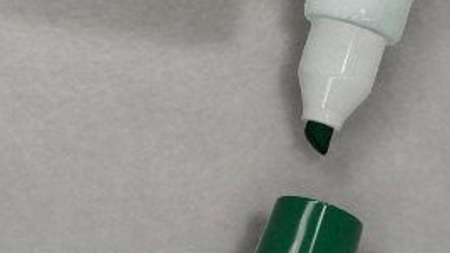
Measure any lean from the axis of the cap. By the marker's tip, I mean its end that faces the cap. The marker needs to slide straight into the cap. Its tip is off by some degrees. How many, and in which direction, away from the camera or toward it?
8 degrees, away from the camera.
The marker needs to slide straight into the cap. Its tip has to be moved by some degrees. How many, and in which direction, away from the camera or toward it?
8 degrees, toward the camera.
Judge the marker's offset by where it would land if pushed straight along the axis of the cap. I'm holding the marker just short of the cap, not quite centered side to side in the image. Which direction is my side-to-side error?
Leftward.
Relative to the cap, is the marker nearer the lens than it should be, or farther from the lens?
Farther
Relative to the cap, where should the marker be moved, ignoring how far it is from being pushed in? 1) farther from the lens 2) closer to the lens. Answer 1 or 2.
2
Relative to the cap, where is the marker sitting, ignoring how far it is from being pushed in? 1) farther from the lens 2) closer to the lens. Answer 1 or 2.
1
